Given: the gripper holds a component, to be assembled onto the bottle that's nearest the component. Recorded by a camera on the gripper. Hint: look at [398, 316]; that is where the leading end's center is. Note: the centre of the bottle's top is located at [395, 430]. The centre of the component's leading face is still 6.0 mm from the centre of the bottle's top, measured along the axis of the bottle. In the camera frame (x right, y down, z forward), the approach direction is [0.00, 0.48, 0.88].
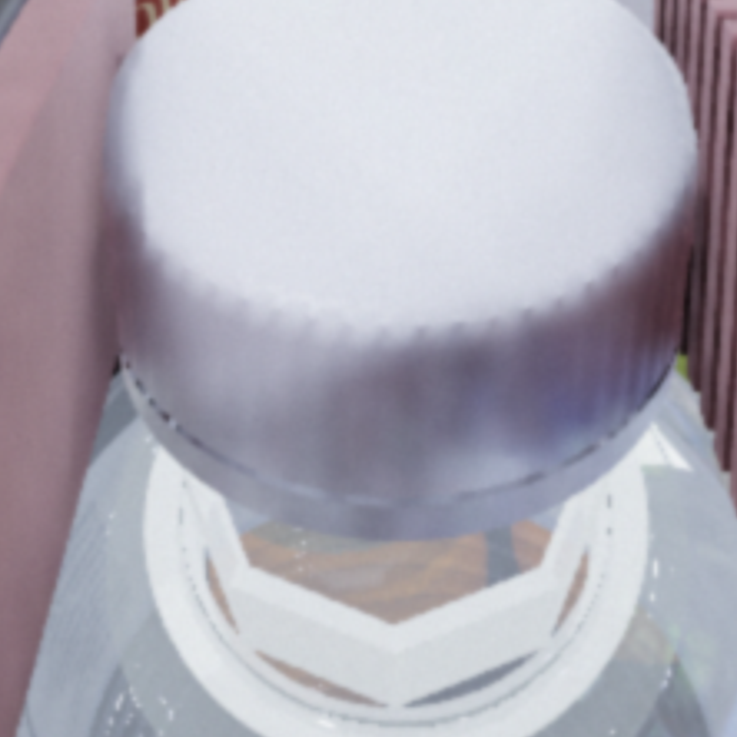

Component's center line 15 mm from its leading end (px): [398, 104]
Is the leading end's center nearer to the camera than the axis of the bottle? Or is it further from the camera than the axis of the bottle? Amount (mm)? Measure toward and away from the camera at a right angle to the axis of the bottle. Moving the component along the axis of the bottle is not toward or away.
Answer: Further, 4.2 mm
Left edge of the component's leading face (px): [118, 317]
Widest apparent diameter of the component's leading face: 561 px
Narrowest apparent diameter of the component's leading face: 407 px
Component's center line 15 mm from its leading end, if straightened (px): [397, 180]
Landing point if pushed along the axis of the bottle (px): [398, 361]
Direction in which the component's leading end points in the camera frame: [0.00, 0.73, 0.68]
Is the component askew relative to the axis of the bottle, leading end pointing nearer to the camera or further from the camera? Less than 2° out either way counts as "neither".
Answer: Nearer
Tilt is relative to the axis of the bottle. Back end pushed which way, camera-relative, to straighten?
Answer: Toward the camera.
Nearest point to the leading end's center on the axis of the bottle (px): [394, 387]
